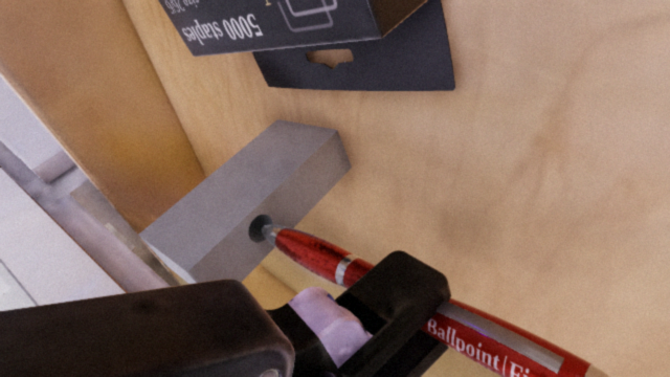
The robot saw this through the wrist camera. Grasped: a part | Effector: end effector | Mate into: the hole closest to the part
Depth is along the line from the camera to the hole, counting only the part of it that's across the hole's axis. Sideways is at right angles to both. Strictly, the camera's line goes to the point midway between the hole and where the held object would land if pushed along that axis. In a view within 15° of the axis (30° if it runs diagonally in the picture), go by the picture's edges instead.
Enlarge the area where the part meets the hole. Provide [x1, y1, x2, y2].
[240, 190, 350, 300]
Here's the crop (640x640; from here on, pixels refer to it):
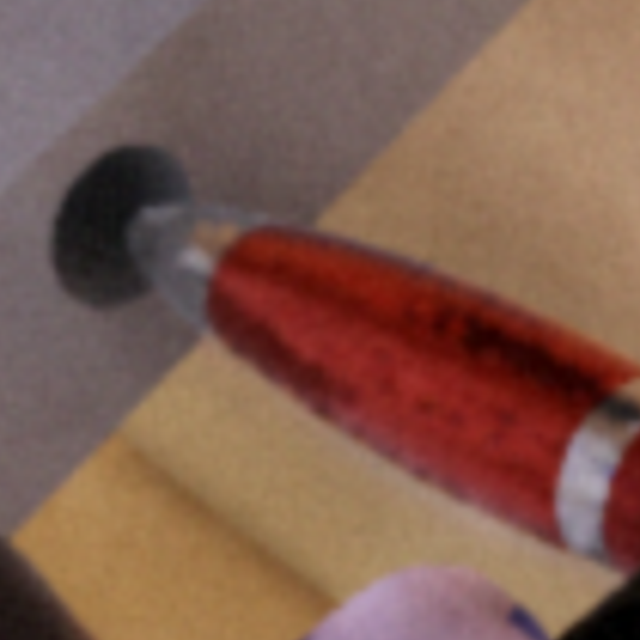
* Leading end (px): [146, 230]
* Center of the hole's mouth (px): [123, 226]
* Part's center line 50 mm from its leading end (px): [596, 454]
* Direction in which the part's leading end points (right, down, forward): [-0.67, -0.20, 0.71]
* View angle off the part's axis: 37.2°
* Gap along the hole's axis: 3 mm
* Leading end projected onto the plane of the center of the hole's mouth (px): [124, 220]
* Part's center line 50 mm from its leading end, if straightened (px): [635, 466]

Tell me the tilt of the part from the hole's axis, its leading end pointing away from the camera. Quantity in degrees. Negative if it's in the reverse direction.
4.6
